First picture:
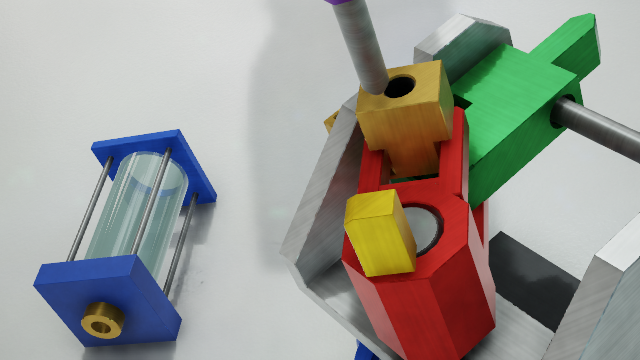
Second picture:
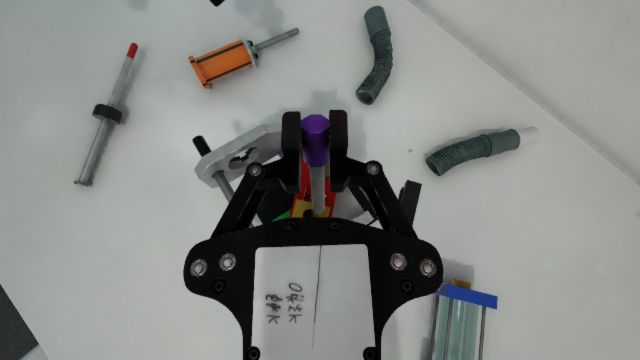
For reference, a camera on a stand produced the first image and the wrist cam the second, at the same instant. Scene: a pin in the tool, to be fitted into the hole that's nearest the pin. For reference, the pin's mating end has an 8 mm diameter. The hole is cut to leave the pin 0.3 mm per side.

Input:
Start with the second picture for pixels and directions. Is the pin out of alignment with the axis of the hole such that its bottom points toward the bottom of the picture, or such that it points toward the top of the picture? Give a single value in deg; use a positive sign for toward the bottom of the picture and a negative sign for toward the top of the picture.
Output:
22

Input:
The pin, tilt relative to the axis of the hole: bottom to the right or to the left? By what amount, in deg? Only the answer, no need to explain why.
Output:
Right, 3 degrees

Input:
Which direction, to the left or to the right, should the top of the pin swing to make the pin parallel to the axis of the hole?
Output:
Right

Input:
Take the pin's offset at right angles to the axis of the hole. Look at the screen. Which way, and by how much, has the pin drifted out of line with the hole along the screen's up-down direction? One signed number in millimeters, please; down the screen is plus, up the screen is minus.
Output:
-2 mm

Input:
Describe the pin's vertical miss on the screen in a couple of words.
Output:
Too far up
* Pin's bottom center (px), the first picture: [377, 87]
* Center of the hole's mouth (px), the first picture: [398, 86]
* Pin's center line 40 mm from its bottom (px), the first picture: [350, 9]
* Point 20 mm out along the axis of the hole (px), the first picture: [379, 30]
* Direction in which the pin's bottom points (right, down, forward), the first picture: [0.21, 0.39, 0.90]
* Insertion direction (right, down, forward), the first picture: [0.31, 0.68, 0.66]
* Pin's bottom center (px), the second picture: [318, 211]
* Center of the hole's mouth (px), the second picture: [310, 215]
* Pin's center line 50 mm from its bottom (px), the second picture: [316, 160]
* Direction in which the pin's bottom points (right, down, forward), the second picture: [0.02, 0.62, 0.79]
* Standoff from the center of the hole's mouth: 4 mm
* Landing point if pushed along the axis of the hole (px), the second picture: [318, 212]
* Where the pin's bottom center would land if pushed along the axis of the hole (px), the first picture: [380, 97]

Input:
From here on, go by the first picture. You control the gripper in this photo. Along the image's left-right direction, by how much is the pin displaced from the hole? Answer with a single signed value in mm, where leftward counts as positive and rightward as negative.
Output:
+6 mm

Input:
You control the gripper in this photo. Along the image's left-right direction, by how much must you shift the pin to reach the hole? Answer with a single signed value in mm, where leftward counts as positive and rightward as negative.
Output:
-6 mm

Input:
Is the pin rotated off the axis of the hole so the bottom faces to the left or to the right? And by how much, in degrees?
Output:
Left, 1 degree

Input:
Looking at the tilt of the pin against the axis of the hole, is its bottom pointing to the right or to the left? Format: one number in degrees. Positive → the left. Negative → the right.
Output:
1
